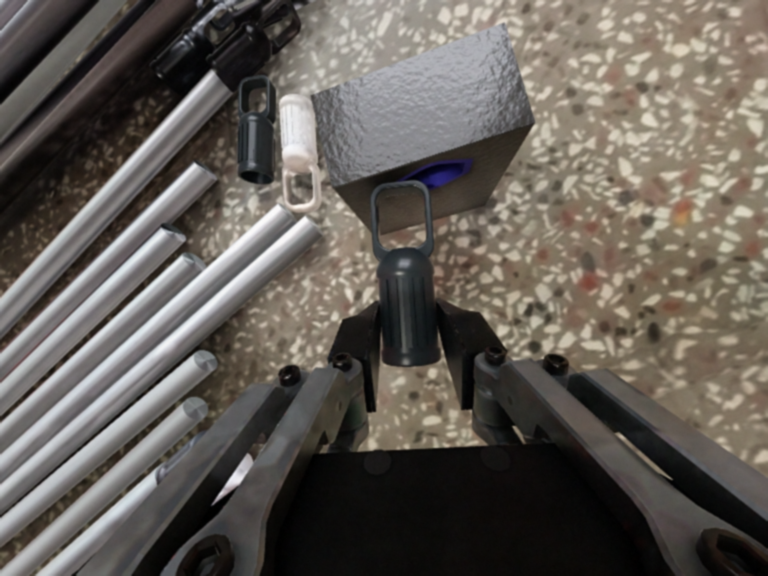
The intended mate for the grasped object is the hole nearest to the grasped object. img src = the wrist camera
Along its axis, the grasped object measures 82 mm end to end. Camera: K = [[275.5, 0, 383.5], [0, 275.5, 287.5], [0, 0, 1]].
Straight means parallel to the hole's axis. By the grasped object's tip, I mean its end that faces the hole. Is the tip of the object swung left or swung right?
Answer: It's swung right.

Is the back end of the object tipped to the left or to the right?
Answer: left

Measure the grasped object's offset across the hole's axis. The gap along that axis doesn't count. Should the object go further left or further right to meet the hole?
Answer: right

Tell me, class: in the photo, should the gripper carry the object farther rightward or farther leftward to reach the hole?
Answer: It should carry it farther rightward.

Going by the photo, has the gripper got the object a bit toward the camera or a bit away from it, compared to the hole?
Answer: A bit toward the camera, 9.7 mm.

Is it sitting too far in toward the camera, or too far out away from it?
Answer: Too far in toward the camera
